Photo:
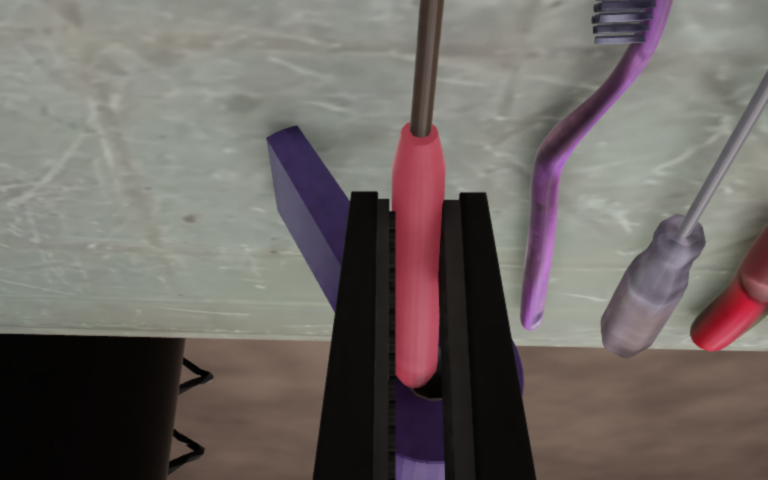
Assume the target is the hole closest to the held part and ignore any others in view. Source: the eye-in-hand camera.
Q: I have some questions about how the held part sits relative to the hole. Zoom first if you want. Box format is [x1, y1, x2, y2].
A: [330, 280, 490, 440]
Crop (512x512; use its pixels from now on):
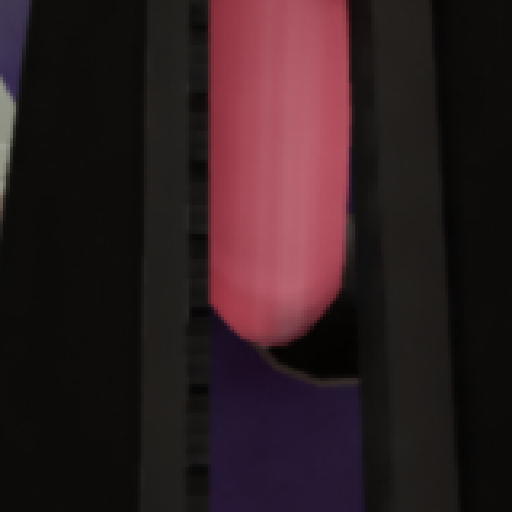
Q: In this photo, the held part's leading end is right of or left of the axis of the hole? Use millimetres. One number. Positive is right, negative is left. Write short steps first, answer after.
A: Leading end at (269, 302), hole at (330, 298)
Gap along the axis ≈ 2.0 mm
Pushed straight in, it lands at (267, 313)
Its miss has a component of 59.2 px left
Scale that way ≈ 14.37 px/mm
Offset = 59.2 / 14.37 = 4.1 mm
Final answer: -4.1
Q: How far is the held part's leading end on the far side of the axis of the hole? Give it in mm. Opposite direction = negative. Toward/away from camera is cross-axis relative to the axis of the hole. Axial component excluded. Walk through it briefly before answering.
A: Leading end at (269, 302), hole at (330, 298)
Gap along the axis ≈ 2.0 mm
Pushed straight in, it lands at (267, 313)
Its miss has a component of 25.2 px toward the camera
Scale that way ≈ 13.41 px/mm
Offset = 25.2 / 13.41 = 1.9 mm
Final answer: -1.9
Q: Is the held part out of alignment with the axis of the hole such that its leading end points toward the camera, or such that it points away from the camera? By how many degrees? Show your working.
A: Leading end at (269, 302)
20 mm back along its center line: (279, 134)
If it were straight, that would be at (285, 182)
The difference has a component of 49.0 px away from the camera
At about 14.37 px/mm, that's 49.0 / 14.37 = 3.4 mm
Its tail end leans asin(3.4 / 20) = 10° that way, so its leading end points toward the camera
Final answer: 10° toward
